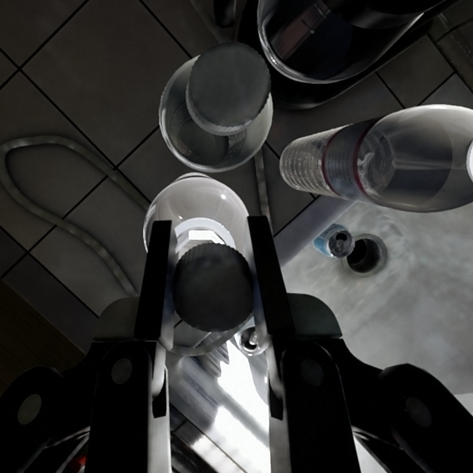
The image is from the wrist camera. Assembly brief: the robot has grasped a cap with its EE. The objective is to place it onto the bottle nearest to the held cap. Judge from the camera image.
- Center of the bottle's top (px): (200, 264)
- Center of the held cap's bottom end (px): (212, 278)
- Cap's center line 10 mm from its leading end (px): (213, 295)
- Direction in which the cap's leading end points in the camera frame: [0.03, -0.20, 0.98]
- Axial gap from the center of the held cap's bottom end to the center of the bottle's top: 2.0 mm
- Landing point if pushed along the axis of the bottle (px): (212, 275)
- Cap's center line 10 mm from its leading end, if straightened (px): (215, 292)

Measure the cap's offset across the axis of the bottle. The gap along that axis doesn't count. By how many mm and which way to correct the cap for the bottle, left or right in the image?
3.8 mm left

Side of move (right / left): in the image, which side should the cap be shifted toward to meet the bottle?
Left

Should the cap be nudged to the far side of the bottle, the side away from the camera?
No

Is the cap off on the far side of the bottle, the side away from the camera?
Yes

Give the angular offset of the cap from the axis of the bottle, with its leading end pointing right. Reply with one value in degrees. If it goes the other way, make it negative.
5

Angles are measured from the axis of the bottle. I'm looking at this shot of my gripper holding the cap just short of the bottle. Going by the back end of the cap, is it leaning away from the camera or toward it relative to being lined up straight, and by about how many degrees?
Away from the camera, 5°

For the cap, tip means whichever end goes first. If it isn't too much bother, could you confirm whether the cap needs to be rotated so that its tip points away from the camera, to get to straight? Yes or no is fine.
Yes
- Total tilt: 7°
